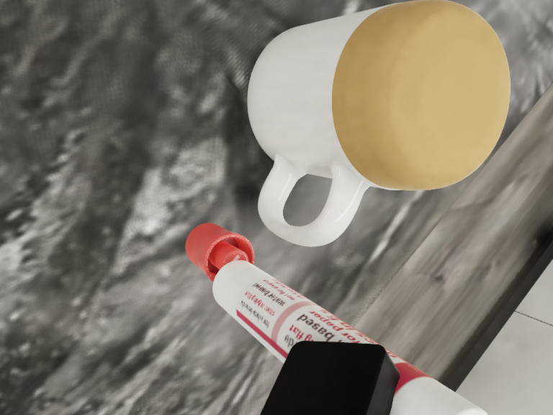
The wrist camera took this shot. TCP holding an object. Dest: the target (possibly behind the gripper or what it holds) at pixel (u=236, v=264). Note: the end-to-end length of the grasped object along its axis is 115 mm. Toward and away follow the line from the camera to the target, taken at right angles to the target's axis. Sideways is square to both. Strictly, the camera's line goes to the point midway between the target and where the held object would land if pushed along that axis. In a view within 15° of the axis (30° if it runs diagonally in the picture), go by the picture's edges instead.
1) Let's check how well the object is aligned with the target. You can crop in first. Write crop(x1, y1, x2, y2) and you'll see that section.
crop(180, 200, 300, 320)
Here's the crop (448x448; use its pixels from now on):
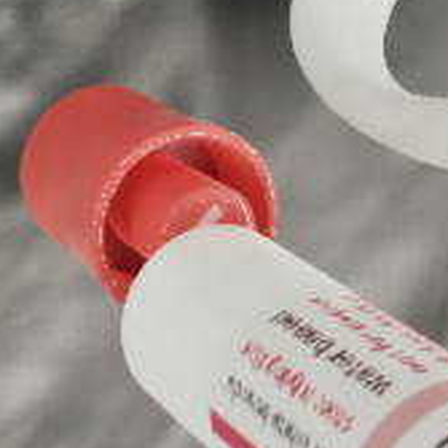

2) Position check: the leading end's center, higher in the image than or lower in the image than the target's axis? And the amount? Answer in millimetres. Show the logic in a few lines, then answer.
Leading end at (207, 314), target at (209, 239)
Gap along the axis ≈ 2.1 mm
Pushed straight on, it lands at (197, 307)
Its miss has a component of 62.3 px toward the bottom of the picture
Scale that way ≈ 11.34 px/mm
Offset = 62.3 / 11.34 = 5.5 mm
So: Lower, 5.5 mm

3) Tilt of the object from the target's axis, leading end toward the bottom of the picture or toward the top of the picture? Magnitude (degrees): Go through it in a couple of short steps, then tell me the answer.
Leading end at (207, 314)
20 mm back along its center line: (312, 394)
If it were straight, that would be at (311, 392)
The difference has a component of 1.1 px toward the bottom of the picture
At about 12.83 px/mm, that's 1.1 / 12.83 = 0.1 mm
Its rear end leans asin(0.1 / 20) = 0° that way
So: 0°
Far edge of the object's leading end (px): (272, 359)
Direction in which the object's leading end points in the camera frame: [-0.49, -0.18, 0.85]
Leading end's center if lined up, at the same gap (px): (219, 246)
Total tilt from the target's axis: 0°
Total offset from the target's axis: 6.2 mm
